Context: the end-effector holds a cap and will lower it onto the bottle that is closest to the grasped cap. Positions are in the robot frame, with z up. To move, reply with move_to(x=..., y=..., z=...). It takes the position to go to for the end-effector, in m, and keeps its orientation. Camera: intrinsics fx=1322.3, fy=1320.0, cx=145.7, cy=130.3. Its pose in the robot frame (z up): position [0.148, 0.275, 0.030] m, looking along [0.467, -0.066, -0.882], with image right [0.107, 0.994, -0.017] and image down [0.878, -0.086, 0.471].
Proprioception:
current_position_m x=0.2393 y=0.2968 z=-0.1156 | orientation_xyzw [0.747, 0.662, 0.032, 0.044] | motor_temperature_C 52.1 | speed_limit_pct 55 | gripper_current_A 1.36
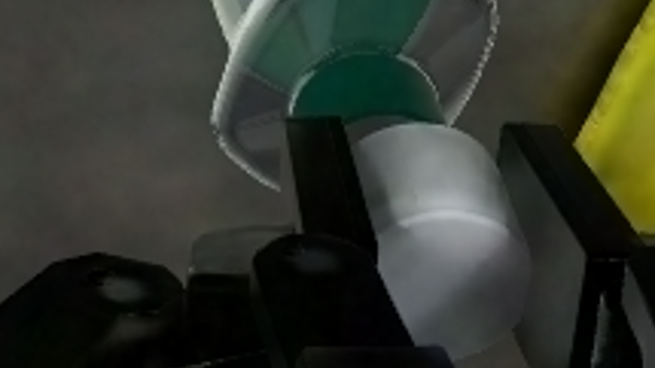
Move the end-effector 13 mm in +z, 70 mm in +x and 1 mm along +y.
move_to(x=0.3093, y=0.2978, z=-0.1026)
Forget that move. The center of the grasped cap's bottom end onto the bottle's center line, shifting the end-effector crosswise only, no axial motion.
move_to(x=0.2368, y=0.2934, z=-0.1156)
